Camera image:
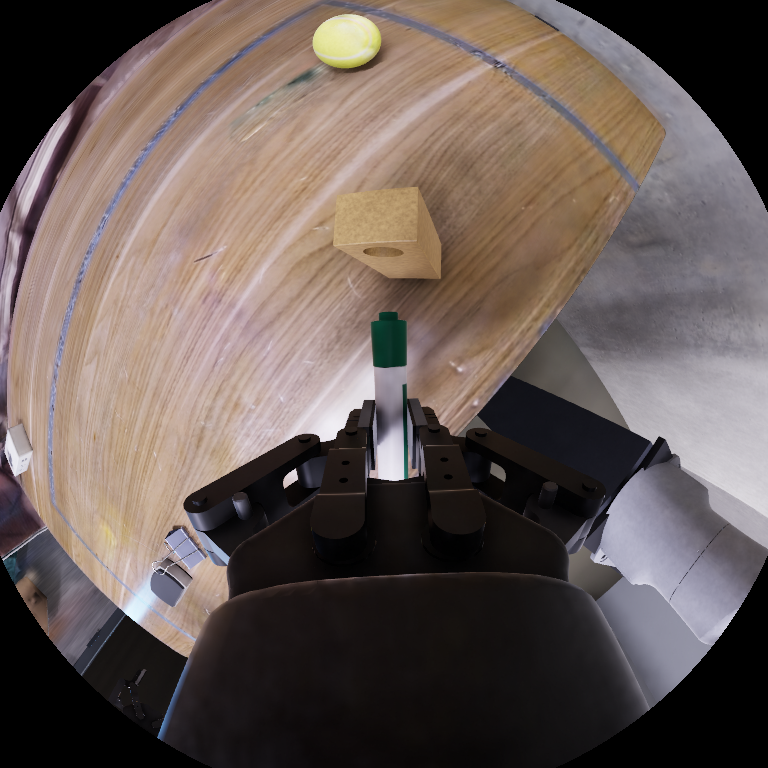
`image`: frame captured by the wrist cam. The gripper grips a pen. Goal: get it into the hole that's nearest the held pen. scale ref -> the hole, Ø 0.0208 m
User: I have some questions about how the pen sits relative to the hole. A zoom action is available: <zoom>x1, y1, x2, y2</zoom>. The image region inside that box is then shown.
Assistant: <zoom>260, 190, 510, 440</zoom>
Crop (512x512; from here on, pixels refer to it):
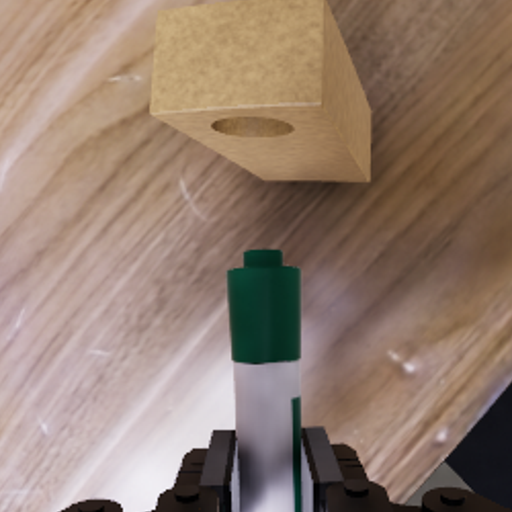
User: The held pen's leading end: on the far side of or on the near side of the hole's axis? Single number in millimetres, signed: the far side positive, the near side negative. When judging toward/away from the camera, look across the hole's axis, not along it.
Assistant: 0
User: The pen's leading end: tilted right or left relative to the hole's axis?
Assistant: Left
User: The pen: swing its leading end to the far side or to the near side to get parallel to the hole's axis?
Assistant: Near side
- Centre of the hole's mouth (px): (252, 127)
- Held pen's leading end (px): (262, 251)
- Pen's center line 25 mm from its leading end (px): (266, 351)
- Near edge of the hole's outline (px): (252, 116)
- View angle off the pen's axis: 83.4°
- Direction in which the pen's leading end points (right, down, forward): [-0.03, -0.99, -0.13]
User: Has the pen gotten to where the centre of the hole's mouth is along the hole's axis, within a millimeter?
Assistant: No
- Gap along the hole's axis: 31 mm
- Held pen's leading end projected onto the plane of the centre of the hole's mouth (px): (267, 128)
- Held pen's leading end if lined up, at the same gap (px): (247, 250)
